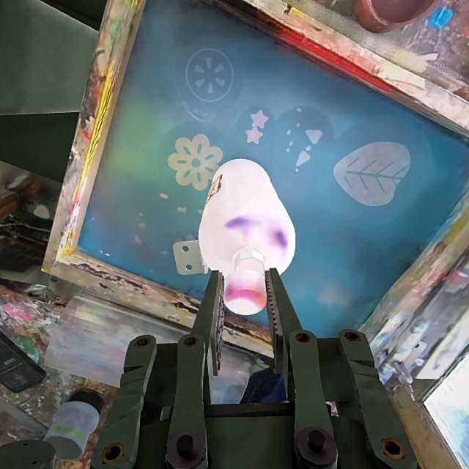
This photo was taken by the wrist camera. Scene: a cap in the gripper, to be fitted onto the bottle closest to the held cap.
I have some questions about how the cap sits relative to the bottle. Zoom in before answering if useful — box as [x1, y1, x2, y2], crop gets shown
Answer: [190, 230, 290, 330]
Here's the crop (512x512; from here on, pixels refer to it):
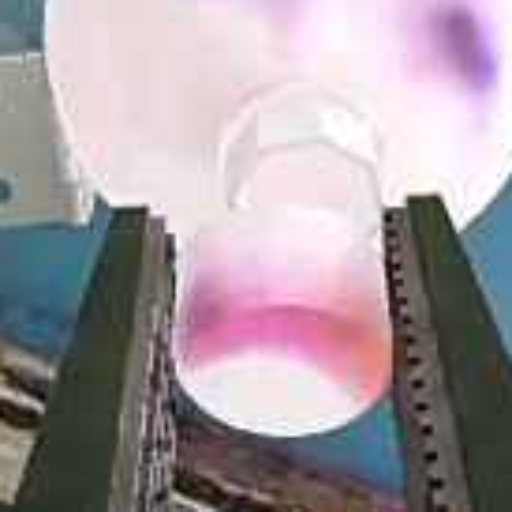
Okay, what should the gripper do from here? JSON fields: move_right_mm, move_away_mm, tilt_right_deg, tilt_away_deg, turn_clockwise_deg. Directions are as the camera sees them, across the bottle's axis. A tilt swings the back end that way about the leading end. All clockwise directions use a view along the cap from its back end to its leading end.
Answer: {"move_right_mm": 4.0, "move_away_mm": -3.0, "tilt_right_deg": 0, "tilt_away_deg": -14, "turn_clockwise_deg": 0}
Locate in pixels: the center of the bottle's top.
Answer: (306, 208)
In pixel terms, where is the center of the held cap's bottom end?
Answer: (279, 278)
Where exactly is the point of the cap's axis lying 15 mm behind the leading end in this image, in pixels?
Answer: (283, 368)
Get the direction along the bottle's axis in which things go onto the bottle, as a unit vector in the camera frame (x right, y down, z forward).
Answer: [0.01, -0.39, 0.92]
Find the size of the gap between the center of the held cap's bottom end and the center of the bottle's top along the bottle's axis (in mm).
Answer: 12.3 mm
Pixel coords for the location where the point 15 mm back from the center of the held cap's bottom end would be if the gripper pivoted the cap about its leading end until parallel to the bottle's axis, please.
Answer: (282, 345)
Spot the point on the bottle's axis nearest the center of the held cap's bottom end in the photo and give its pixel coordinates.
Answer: (309, 256)
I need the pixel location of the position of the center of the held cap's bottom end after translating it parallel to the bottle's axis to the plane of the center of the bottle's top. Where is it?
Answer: (277, 229)
